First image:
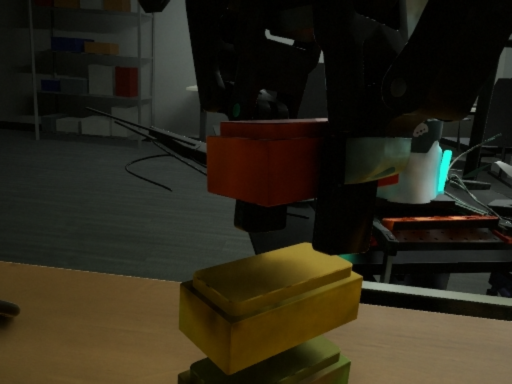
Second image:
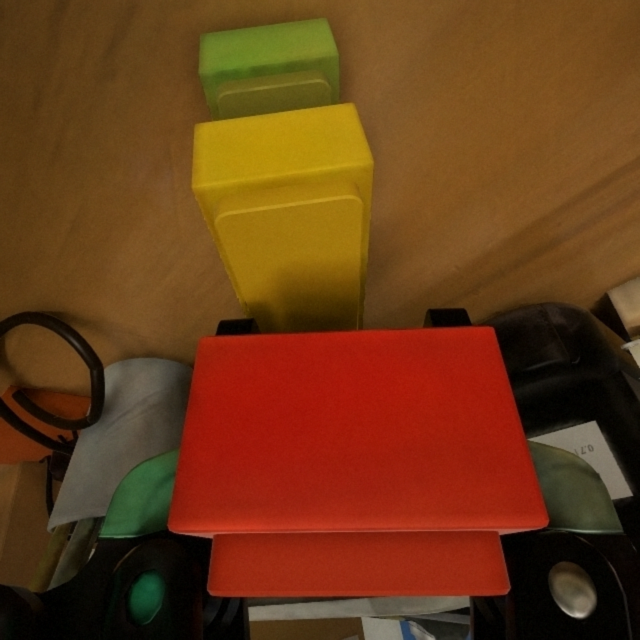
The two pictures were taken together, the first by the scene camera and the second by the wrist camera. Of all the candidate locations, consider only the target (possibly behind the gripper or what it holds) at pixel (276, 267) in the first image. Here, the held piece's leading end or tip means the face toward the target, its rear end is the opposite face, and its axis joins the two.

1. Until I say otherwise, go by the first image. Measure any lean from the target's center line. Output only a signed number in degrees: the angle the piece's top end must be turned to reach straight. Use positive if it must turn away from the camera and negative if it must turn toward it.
-5

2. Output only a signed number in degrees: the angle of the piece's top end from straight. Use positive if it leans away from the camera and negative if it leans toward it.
5

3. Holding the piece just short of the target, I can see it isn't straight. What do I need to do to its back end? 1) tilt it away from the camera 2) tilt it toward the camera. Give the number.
2

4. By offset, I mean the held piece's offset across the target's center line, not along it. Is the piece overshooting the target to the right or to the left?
right

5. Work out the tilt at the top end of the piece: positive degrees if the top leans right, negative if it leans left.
-5°

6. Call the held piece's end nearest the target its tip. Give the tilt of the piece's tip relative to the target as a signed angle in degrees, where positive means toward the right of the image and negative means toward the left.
+5°

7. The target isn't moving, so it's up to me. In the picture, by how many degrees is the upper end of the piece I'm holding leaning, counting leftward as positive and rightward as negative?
5°

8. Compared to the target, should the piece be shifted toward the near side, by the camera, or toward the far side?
Toward the near side, 1.6 mm.

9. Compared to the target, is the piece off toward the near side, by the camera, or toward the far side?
Toward the far side, 1.6 mm.

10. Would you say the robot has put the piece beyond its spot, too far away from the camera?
Yes
